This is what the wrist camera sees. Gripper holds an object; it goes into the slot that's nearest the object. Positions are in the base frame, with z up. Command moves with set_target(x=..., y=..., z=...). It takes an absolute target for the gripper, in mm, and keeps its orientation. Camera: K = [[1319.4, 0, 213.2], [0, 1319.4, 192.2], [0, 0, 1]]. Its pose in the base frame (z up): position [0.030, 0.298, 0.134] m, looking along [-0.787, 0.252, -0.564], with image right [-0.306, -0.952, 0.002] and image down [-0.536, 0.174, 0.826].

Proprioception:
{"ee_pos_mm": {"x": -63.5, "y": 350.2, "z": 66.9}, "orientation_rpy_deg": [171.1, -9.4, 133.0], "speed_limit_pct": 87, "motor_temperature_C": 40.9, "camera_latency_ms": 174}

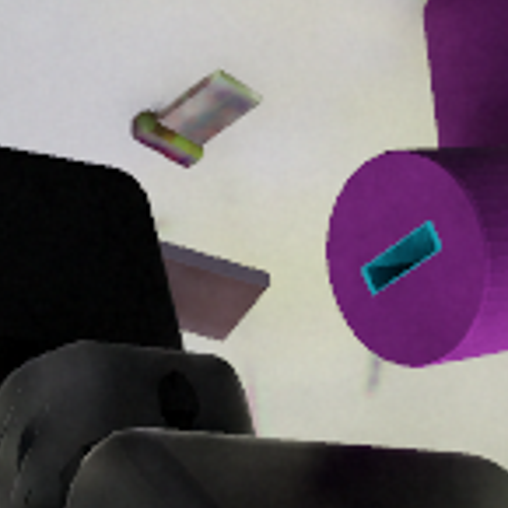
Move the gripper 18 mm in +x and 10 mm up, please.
set_target(x=-45.5, y=350.2, z=76.9)
